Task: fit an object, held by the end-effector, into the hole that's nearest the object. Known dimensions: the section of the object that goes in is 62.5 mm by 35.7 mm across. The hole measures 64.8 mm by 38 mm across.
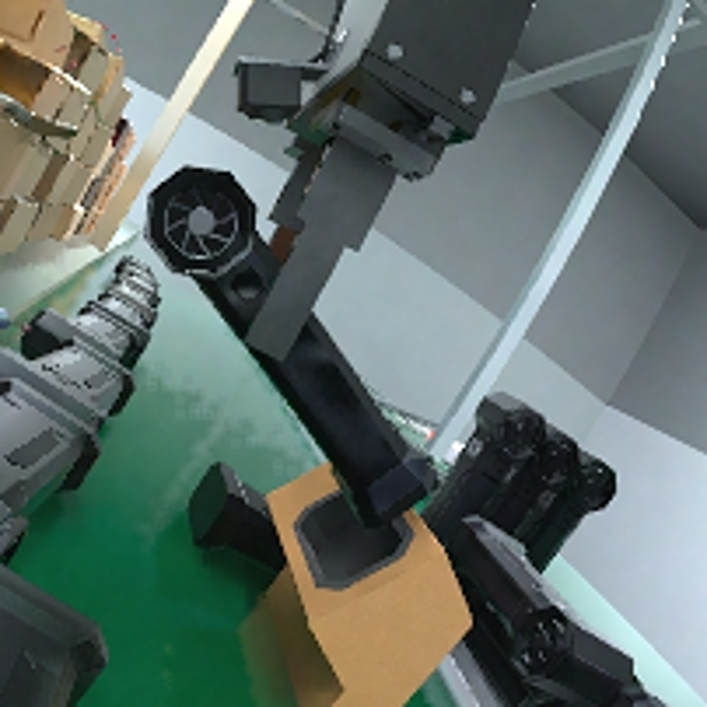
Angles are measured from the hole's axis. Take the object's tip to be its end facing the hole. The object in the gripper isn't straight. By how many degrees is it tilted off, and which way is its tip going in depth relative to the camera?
3°, tip toward the camera

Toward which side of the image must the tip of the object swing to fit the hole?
Left

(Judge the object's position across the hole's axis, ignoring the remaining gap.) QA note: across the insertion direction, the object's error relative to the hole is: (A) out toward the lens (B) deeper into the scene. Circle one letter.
B

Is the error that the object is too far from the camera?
Yes

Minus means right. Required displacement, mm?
23 mm
